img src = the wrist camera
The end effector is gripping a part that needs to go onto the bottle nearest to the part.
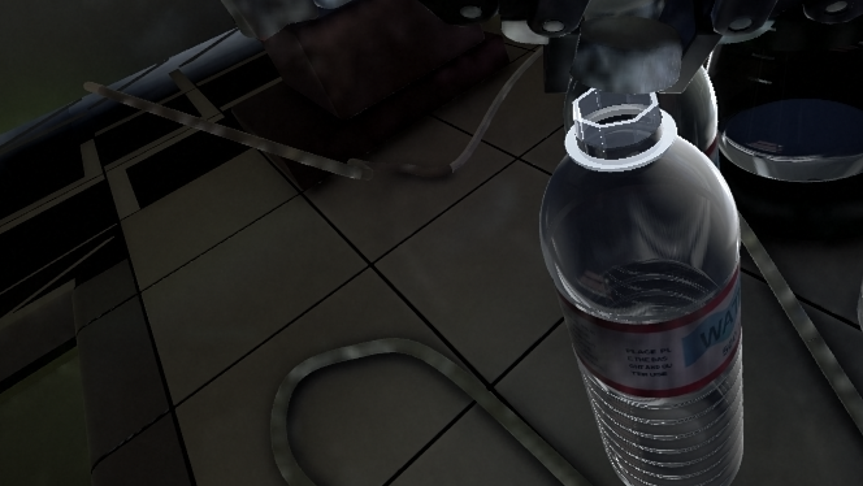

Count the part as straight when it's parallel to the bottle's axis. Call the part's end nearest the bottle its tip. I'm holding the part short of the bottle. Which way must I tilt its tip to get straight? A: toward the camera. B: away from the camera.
B
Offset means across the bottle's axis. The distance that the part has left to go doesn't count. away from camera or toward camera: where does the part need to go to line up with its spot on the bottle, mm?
toward camera, 4 mm
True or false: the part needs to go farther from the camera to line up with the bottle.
False
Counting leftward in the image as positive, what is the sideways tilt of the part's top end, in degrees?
-14°
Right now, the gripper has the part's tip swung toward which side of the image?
Left
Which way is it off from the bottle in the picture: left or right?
Right
